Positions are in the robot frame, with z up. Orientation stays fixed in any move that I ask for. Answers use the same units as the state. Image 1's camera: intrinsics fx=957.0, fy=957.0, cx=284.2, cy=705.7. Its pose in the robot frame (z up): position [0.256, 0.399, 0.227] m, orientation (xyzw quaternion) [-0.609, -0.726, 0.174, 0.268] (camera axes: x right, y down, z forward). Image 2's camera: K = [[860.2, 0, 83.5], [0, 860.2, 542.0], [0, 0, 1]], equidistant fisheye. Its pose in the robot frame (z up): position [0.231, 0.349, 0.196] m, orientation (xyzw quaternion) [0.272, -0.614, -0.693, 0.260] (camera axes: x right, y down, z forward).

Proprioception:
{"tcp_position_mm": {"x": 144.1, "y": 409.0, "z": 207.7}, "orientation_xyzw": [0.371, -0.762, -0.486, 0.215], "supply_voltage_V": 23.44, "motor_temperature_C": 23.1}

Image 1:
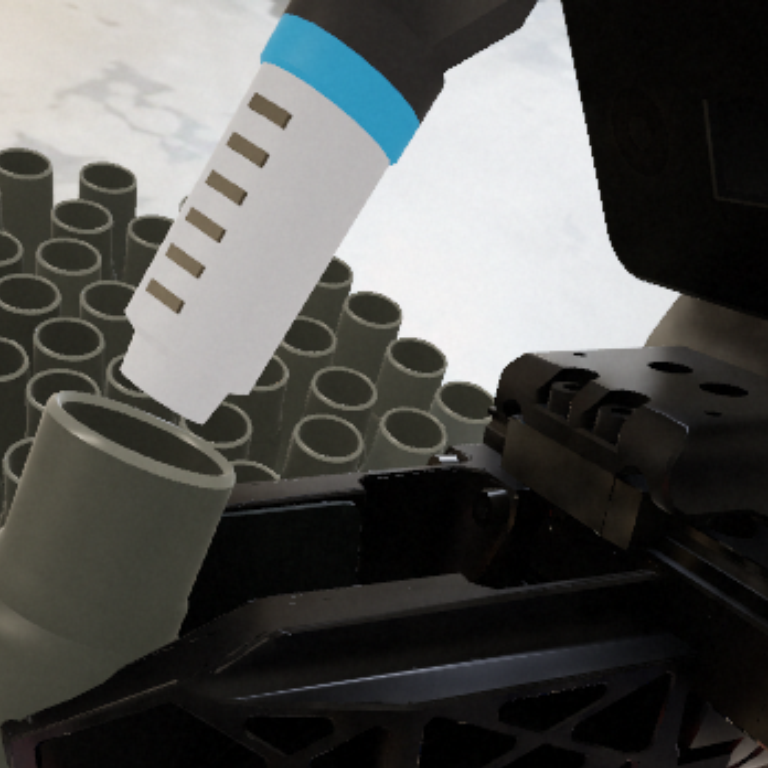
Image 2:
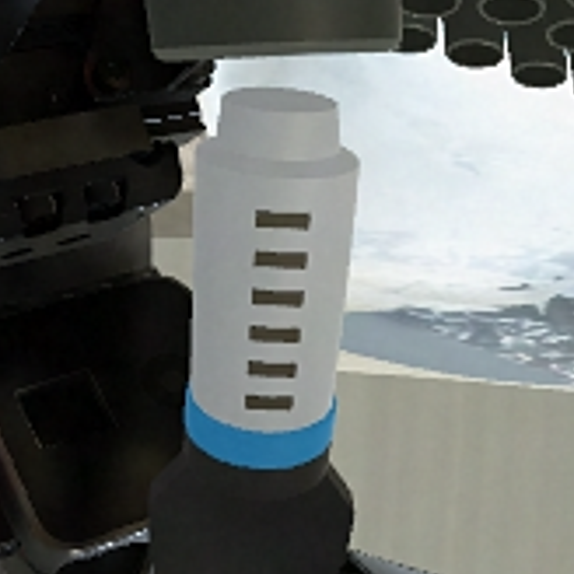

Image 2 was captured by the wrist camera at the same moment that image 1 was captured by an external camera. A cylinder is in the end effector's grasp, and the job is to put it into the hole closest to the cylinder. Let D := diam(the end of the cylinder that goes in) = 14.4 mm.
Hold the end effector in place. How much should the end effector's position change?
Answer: {"x": 0.0, "y": 0.0, "z": 0.0}
